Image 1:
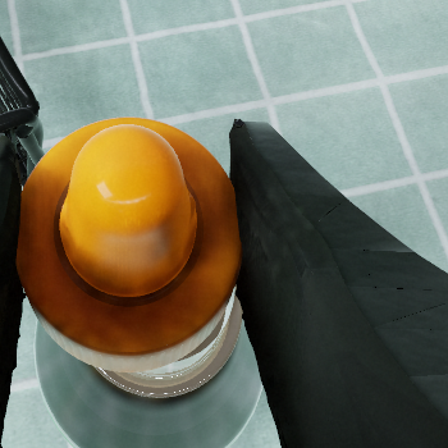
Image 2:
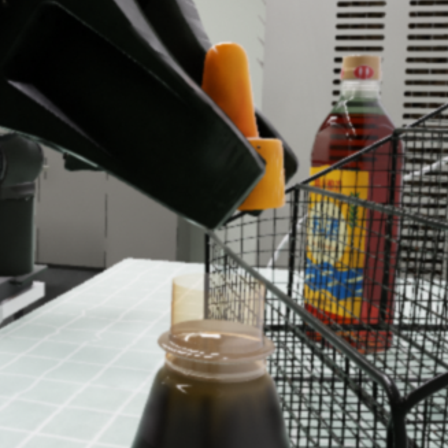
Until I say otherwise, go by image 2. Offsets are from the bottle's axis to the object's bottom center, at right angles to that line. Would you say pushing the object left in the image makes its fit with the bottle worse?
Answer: No

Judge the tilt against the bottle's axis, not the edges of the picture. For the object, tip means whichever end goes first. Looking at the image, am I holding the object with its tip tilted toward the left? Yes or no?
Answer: No

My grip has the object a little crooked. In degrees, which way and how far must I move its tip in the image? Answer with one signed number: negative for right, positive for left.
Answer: 3°

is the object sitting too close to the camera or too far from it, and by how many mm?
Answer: too far from the camera, 5.1 mm

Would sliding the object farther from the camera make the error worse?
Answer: Yes

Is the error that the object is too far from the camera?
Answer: Yes
